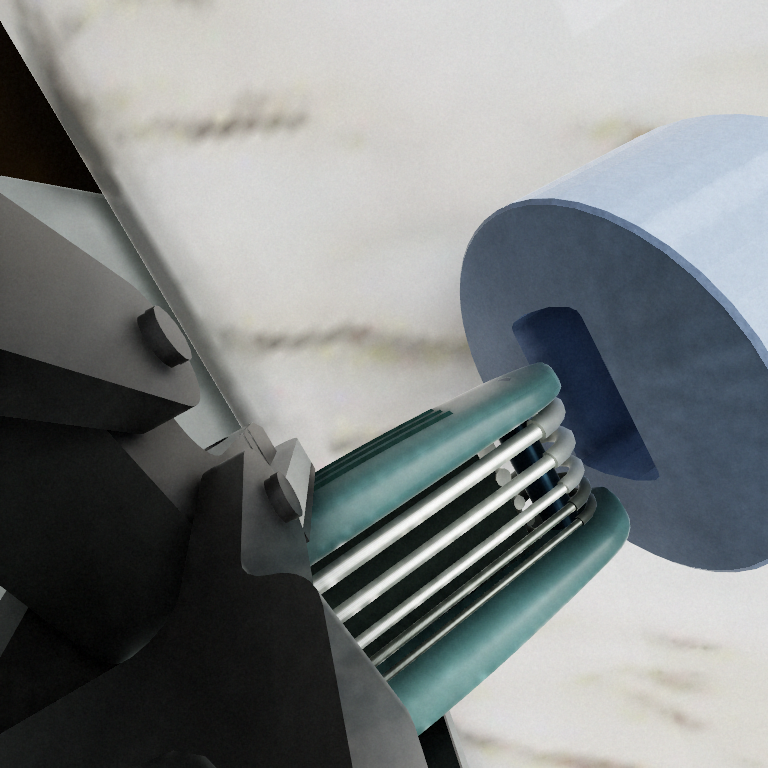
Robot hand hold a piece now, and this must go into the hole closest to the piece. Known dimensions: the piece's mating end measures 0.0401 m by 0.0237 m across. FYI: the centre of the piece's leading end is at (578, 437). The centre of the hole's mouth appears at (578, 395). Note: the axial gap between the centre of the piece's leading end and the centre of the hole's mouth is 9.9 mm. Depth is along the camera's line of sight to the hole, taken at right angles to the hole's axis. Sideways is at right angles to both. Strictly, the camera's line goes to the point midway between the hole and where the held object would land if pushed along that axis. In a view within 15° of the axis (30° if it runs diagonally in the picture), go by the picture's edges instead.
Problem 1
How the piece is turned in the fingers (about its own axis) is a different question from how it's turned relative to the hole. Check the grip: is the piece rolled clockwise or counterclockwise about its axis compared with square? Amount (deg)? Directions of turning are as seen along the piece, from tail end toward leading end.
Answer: counterclockwise, 1°
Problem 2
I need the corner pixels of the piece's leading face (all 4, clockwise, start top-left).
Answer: (524, 363), (556, 359), (637, 517), (597, 504)
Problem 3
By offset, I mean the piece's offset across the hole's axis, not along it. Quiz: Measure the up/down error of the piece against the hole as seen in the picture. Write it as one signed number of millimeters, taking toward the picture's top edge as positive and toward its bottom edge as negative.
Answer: -7.0 mm
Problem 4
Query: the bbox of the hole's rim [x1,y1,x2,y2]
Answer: [506, 299, 666, 487]
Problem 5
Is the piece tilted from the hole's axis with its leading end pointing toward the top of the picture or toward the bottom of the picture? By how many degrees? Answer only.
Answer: 0°
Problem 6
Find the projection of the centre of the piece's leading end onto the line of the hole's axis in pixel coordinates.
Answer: (544, 418)
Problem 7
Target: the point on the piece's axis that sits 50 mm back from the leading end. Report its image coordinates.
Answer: (363, 588)
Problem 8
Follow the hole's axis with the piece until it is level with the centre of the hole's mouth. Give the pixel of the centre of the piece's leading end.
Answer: (615, 412)
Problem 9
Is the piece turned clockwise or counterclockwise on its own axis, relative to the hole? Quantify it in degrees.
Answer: clockwise, 1°
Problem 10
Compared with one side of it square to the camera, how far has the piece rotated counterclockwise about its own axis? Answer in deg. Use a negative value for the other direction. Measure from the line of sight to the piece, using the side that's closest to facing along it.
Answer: -25
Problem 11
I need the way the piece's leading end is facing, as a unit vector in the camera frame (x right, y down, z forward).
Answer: [0.84, -0.50, 0.22]
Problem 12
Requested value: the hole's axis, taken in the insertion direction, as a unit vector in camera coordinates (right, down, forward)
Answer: [0.84, -0.49, 0.23]
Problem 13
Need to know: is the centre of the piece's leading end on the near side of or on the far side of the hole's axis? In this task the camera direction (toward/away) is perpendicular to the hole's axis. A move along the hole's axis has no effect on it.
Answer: near side
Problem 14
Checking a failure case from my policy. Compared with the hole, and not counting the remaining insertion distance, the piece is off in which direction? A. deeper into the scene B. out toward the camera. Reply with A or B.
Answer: B
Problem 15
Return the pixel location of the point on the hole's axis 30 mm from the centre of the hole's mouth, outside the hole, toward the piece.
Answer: (468, 468)
